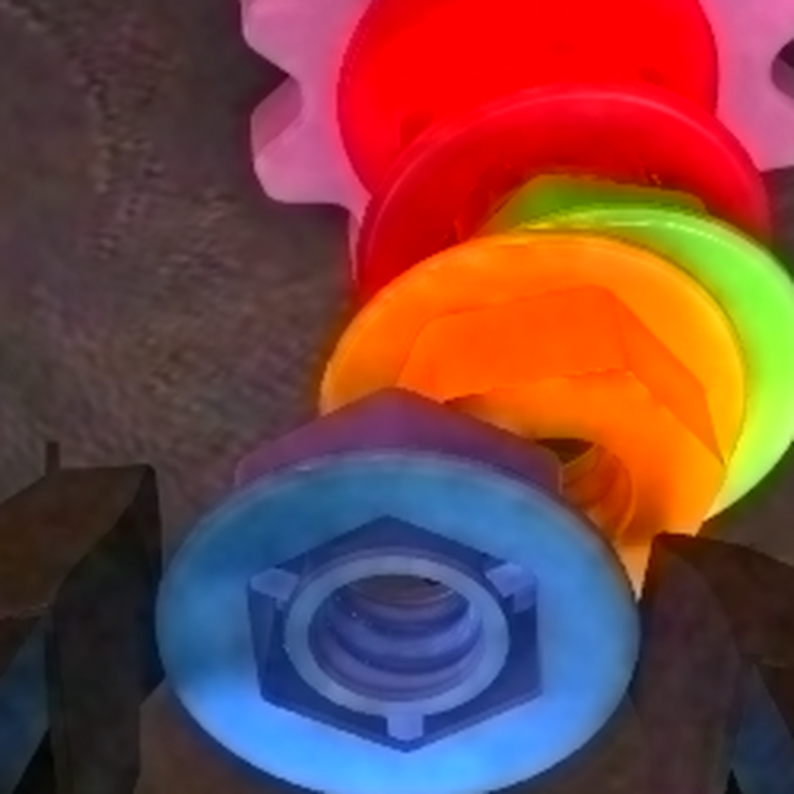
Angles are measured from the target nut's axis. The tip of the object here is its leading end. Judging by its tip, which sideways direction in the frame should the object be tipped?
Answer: Left
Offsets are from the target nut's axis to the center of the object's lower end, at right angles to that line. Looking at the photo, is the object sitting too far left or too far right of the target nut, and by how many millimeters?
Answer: Too far left, 11 mm
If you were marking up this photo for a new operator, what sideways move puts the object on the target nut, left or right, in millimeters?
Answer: Right, 11 mm
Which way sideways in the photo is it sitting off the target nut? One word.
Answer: left
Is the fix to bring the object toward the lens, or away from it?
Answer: Away from the lens, 2 mm.
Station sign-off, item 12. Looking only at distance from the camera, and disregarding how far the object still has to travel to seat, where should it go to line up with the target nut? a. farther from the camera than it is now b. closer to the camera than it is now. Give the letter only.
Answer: a
